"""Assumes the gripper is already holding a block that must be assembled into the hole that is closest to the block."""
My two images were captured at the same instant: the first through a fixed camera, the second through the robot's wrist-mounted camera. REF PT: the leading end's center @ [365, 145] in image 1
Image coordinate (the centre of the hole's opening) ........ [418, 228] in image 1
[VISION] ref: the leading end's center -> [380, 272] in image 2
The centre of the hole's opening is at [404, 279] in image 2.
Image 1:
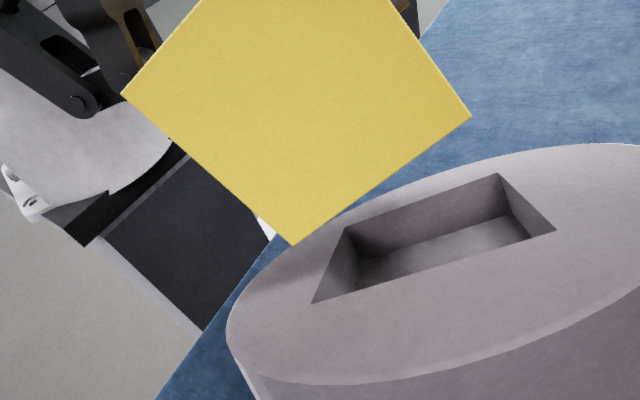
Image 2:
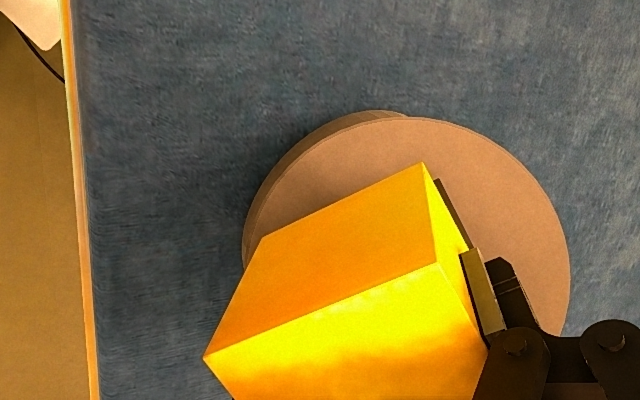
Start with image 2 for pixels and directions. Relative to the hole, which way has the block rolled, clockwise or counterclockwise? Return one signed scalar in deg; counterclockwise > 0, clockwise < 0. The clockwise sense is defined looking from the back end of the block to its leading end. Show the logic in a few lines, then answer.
Across its leading end, its midline runs from [306, 303] to [463, 238]
Matched to the hole, that would run from [305, 301] to [464, 240]
So it's rolled about 1° counterclockwise
Answer: 1
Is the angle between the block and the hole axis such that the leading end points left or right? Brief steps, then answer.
Leading end at [380, 272]
50 mm back along its center line: [376, 360]
If it were straight, that would be at [392, 300]
The difference has a component of 14.9 px left
At about 3.35 px/mm, that's 14.9 / 3.35 = 4.4 mm
Its back end leans asin(4.4 / 50) = 5° that way, so its leading end points right
Answer: right
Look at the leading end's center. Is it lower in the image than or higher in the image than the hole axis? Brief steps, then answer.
Leading end at [380, 272], hole at [404, 279]
Gap along the axis ≈ 33.6 mm
Pushed straight in, it lands at [374, 260]
Its miss has a component of 18.8 px up in the image
Scale that way ≈ 2.15 px/mm
Offset = 18.8 / 2.15 = 8.7 mm
Answer: higher
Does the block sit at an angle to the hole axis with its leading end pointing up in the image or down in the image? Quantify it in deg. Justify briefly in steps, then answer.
Leading end at [380, 272]
50 mm back along its center line: [376, 360]
If it were straight, that would be at [392, 300]
The difference has a component of 64.5 px down in the image
At about 3.32 px/mm, that's 64.5 / 3.32 = 19.4 mm
Its back end leans asin(19.4 / 50) = 23° that way, so its leading end points up in the image
Answer: up, 23°
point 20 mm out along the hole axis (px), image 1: [397, 177]
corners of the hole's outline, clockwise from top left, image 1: [345, 226], [497, 172], [557, 230], [309, 304]
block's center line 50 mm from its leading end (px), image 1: [273, 41]
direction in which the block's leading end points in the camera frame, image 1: [0.66, 0.65, 0.37]
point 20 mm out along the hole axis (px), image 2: [410, 288]
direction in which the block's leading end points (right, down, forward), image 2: [0.13, -0.41, 0.90]
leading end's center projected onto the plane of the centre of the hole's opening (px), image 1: [397, 222]
